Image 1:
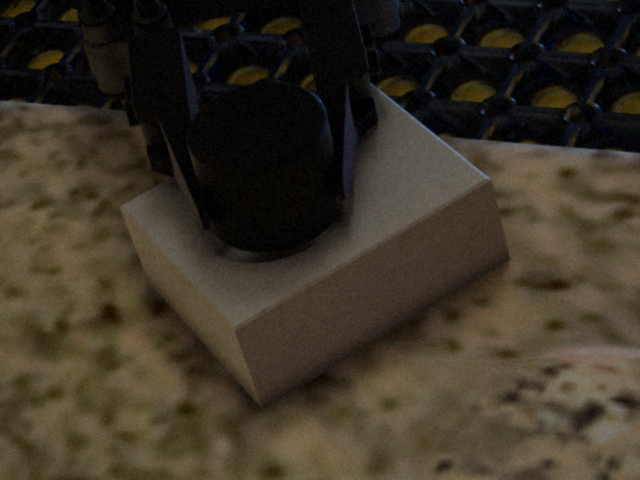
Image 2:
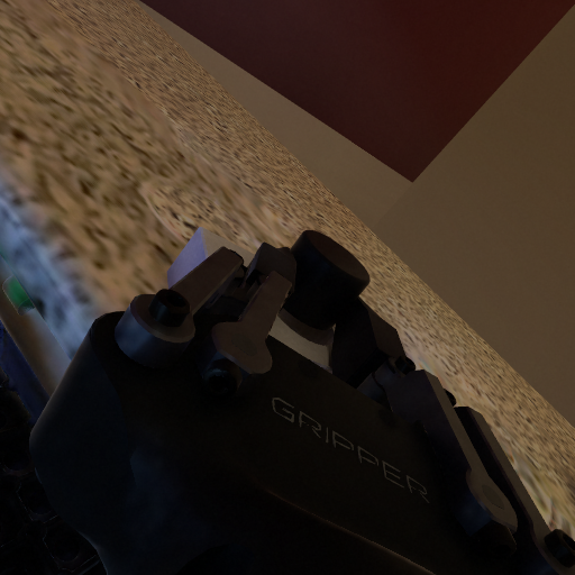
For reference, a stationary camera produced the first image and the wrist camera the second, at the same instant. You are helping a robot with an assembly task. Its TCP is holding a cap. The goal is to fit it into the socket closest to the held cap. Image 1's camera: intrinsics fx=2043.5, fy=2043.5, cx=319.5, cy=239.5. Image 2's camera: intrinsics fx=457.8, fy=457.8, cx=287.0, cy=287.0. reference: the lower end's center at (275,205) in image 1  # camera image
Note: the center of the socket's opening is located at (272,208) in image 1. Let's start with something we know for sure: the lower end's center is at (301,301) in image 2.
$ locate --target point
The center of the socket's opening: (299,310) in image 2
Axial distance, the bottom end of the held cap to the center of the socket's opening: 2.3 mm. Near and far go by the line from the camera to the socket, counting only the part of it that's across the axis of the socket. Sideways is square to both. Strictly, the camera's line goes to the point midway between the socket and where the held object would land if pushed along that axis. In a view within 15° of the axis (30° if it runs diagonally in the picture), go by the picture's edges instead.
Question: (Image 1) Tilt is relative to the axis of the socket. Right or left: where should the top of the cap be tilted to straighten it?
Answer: left
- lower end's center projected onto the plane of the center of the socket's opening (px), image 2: (297,306)
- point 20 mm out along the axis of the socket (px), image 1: (250,141)
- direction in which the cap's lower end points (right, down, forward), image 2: [-0.56, 0.74, 0.37]
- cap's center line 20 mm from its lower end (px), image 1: (258,136)
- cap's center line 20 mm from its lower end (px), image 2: (331,262)

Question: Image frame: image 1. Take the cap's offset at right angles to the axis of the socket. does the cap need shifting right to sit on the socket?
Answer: no

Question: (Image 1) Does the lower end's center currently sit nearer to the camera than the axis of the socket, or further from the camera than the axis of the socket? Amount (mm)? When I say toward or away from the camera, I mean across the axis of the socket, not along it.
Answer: nearer, 2 mm

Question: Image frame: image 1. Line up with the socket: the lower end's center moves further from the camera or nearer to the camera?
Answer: further
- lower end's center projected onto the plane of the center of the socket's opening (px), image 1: (278,213)

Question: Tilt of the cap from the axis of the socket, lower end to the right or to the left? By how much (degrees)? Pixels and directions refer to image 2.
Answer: right, 3.6°
